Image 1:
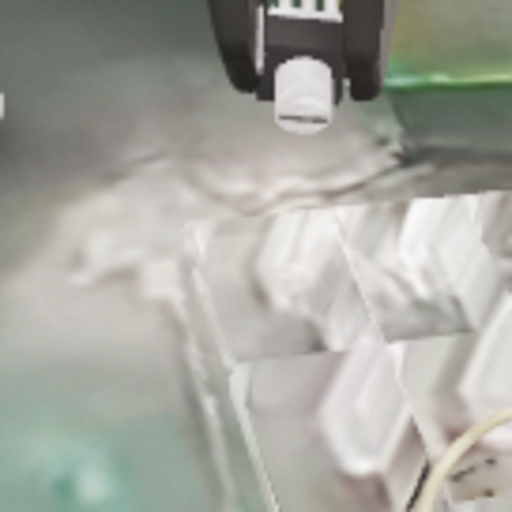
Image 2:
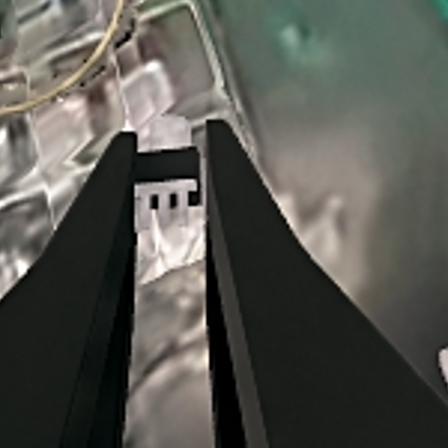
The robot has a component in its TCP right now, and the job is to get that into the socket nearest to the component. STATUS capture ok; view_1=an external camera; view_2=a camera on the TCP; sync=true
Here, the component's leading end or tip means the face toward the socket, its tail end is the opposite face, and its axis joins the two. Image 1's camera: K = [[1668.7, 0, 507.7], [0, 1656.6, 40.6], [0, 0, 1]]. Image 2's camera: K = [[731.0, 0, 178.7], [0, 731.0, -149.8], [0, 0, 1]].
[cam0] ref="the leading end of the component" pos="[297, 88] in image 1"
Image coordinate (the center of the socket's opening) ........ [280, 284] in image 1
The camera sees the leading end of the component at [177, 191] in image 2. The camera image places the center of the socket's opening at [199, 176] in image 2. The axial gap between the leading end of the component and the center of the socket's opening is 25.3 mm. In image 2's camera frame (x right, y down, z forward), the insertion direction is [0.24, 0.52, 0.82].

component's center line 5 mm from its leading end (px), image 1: [303, 59]
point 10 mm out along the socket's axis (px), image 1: [294, 222]
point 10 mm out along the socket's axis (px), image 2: [186, 166]
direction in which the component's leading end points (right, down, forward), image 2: [0.21, 0.70, 0.68]
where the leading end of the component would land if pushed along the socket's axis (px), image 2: [212, 211]
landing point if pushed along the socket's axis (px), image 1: [263, 248]

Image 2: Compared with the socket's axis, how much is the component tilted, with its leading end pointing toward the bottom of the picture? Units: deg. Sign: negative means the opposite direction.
13

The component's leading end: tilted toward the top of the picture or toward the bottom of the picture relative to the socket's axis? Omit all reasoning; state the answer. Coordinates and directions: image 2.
down

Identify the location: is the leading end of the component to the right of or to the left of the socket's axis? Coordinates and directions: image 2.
right

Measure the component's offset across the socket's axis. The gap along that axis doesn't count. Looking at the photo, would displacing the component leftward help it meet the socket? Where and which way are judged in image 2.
Yes

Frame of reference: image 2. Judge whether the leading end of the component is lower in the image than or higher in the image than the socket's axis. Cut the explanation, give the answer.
lower

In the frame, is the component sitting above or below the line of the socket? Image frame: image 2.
Below
